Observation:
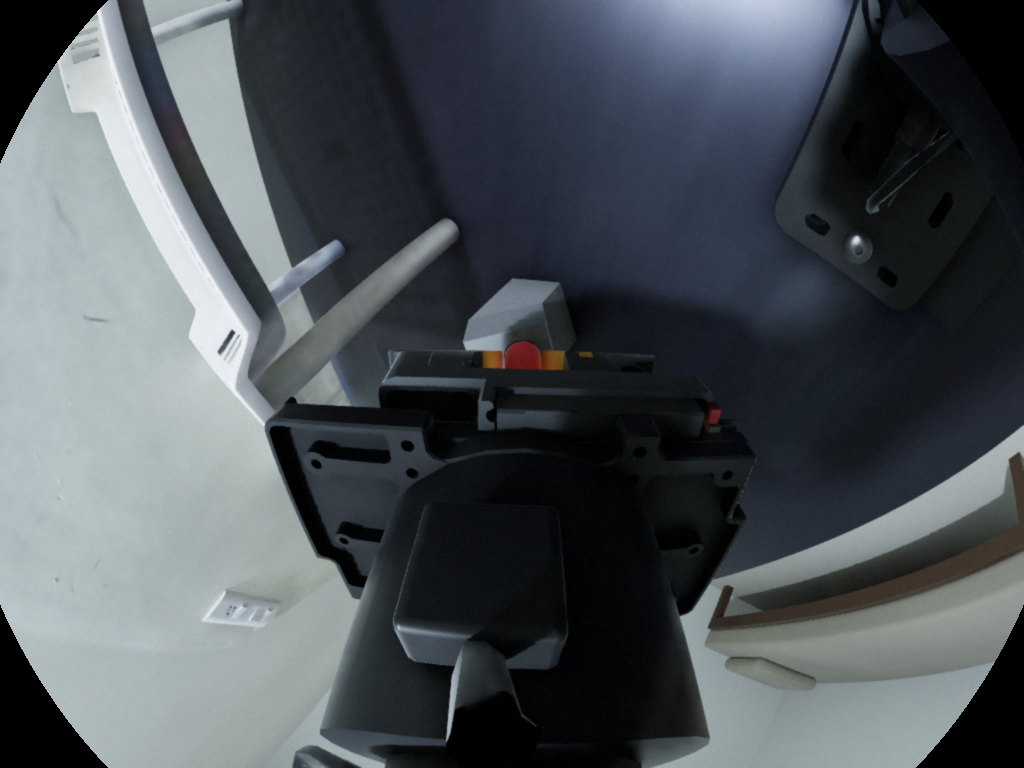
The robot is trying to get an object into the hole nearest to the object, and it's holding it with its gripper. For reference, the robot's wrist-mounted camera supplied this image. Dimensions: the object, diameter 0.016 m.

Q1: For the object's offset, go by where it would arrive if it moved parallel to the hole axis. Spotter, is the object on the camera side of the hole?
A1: Yes

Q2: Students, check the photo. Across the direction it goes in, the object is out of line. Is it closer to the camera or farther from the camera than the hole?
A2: Closer
